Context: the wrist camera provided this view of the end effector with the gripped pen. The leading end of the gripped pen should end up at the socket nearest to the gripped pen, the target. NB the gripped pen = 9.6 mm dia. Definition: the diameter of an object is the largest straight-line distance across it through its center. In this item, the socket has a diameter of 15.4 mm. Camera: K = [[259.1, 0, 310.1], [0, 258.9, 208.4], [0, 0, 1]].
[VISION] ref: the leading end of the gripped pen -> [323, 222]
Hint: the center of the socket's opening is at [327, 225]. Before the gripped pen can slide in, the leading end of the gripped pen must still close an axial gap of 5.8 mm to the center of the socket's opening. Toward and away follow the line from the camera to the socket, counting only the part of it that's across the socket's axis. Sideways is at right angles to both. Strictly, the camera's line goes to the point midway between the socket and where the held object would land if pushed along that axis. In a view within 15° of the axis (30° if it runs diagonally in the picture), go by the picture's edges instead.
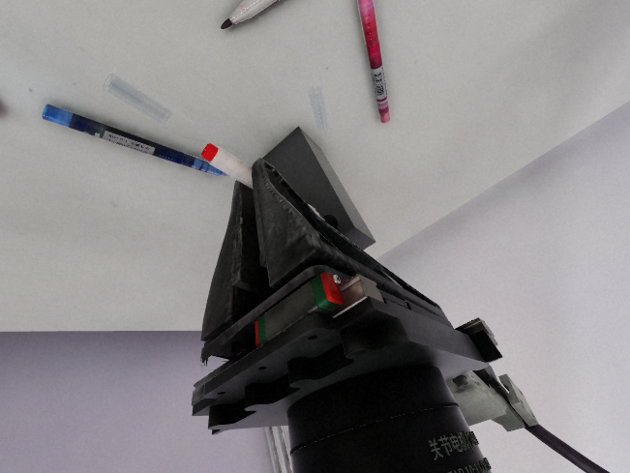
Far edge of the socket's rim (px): [319, 220]
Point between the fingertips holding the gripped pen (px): [267, 183]
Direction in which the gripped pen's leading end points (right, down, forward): [0.69, 0.44, 0.57]
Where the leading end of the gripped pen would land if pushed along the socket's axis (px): [328, 225]
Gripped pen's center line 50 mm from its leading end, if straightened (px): [273, 193]
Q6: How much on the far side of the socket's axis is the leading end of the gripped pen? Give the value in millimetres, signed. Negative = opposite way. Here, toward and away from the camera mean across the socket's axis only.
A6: -0.4
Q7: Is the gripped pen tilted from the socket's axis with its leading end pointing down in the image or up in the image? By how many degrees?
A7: Down, 1°
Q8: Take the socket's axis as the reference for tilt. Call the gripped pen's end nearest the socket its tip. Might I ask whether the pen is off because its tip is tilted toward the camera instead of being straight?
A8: Yes
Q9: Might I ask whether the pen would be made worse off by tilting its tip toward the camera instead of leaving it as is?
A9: Yes
